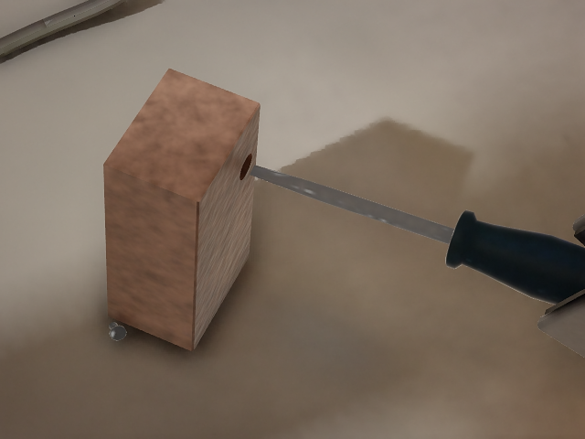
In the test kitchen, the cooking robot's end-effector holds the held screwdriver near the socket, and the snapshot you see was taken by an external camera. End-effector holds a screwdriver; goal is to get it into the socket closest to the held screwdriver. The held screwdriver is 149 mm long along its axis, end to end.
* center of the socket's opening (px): (245, 166)
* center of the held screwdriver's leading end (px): (252, 169)
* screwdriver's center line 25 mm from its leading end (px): (328, 195)
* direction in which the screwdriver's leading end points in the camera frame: [-0.93, -0.32, 0.18]
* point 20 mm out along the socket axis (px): (305, 190)
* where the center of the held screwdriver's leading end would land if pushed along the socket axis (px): (245, 167)
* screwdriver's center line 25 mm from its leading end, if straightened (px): (326, 199)
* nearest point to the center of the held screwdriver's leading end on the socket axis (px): (252, 169)
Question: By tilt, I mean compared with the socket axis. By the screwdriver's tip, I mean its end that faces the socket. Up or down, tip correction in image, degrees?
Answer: Up 2.8°
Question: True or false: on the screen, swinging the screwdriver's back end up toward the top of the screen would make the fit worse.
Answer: True
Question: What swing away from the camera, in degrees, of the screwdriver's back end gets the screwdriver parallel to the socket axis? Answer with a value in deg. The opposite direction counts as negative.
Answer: -1.5
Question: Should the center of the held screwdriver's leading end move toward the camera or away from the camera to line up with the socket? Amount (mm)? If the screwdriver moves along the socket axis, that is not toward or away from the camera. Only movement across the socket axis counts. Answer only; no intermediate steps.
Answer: 0.1 mm away
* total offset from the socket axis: 0.1 mm
